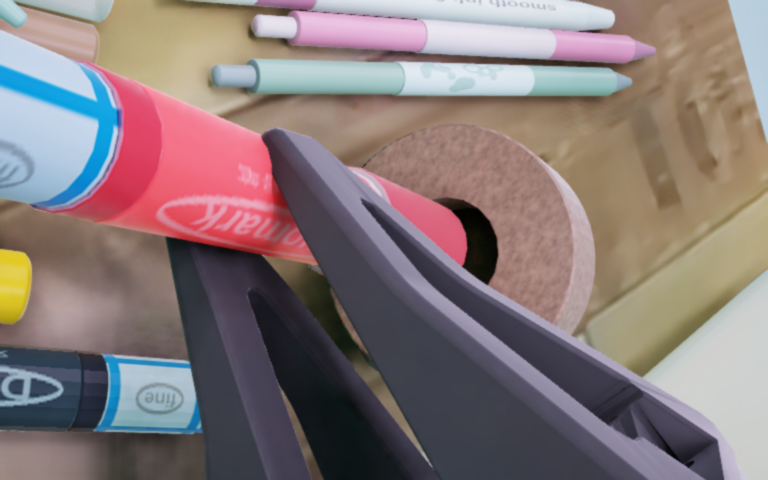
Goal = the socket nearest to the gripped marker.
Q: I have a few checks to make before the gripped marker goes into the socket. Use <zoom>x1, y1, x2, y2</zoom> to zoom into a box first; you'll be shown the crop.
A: <zoom>300, 110, 520, 330</zoom>
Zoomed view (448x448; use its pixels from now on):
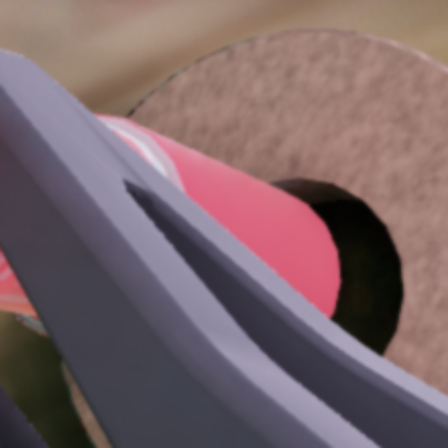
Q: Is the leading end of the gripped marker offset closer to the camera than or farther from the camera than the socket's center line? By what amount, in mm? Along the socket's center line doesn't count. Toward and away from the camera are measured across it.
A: farther, 4 mm
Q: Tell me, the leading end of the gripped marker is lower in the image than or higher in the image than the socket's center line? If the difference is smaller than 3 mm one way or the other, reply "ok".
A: ok
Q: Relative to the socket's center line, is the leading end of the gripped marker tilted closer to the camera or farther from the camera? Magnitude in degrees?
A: farther, 1°
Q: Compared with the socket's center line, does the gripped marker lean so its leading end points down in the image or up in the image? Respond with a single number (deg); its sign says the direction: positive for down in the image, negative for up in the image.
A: 0
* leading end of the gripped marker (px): (254, 279)
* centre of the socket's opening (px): (292, 291)
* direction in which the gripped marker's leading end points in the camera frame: [0.38, 0.11, 0.92]
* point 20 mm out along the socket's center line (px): (223, 270)
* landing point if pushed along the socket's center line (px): (261, 282)
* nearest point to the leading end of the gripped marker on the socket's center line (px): (285, 289)
